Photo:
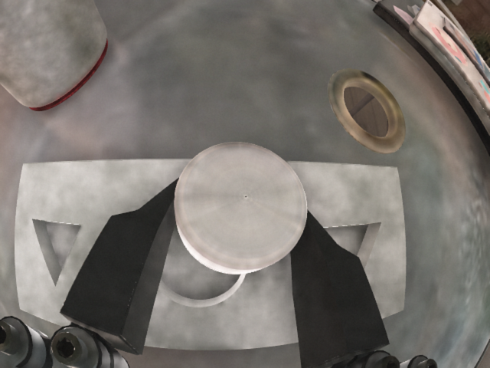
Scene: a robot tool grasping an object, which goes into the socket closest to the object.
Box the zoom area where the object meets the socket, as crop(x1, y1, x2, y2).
crop(90, 80, 370, 360)
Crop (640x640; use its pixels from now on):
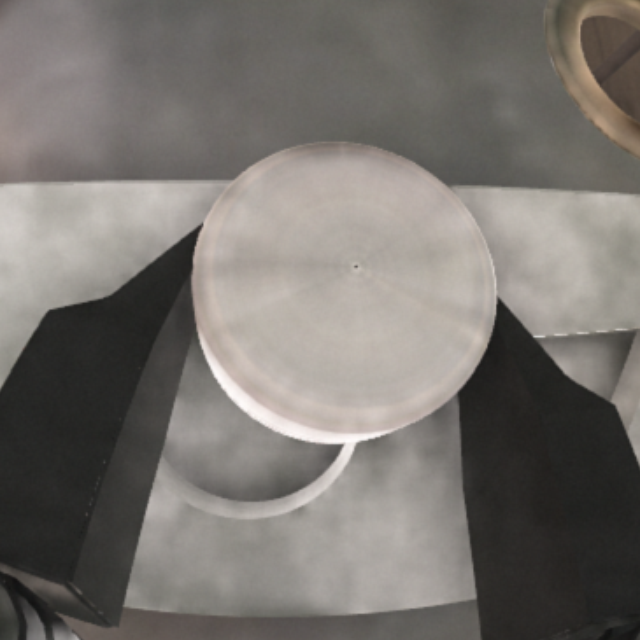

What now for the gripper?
Tilt the object's back end 5° left and 12° down in the image, pivoting on its leading end. Move the object 15.3 mm left and 16.6 mm down in the image. Then slide it straight in.
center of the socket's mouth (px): (241, 404)
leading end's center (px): (331, 310)
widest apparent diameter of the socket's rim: 240 px
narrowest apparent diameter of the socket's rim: 230 px
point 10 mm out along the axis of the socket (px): (234, 410)
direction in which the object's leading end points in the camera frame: [-0.21, 0.43, 0.88]
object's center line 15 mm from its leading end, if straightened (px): (340, 300)
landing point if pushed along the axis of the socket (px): (326, 315)
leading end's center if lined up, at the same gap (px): (234, 411)
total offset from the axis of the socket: 22.5 mm
